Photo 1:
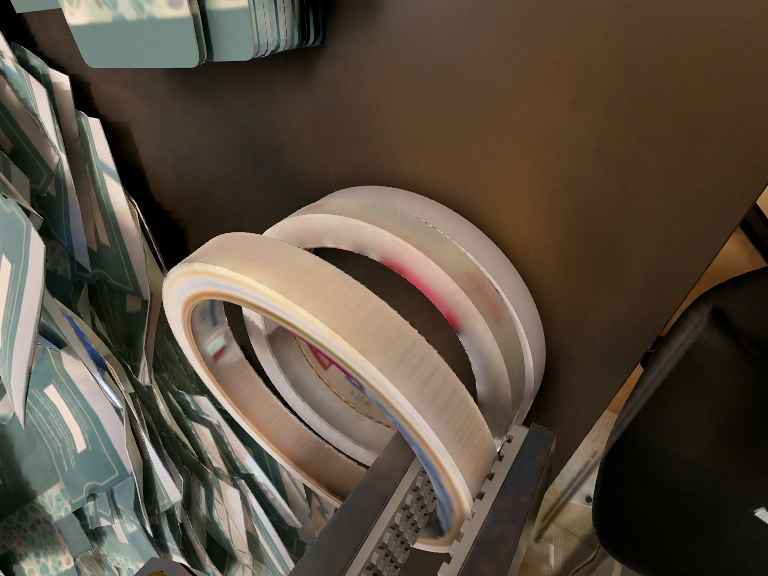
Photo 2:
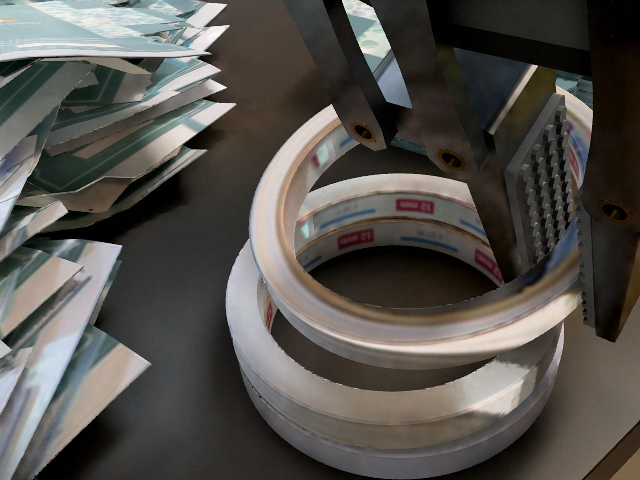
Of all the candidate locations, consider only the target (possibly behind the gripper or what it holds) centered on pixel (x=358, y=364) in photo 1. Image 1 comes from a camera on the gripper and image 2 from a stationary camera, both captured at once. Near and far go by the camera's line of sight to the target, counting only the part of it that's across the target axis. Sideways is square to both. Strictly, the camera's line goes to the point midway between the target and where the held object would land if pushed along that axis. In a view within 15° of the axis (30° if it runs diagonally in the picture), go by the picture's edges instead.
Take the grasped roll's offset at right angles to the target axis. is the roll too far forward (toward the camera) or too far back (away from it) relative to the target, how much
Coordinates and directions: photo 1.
too far forward, 11.4 mm
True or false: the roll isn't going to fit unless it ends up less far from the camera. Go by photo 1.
False
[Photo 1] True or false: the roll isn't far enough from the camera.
True
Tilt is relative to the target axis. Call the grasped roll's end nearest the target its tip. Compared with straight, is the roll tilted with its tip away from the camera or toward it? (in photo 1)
It's tilted with its tip toward the camera.
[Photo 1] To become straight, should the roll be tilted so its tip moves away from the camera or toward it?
It should be tilted so its tip moves away from the camera.
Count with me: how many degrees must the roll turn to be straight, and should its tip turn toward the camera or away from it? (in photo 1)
11 degrees, away from the camera.
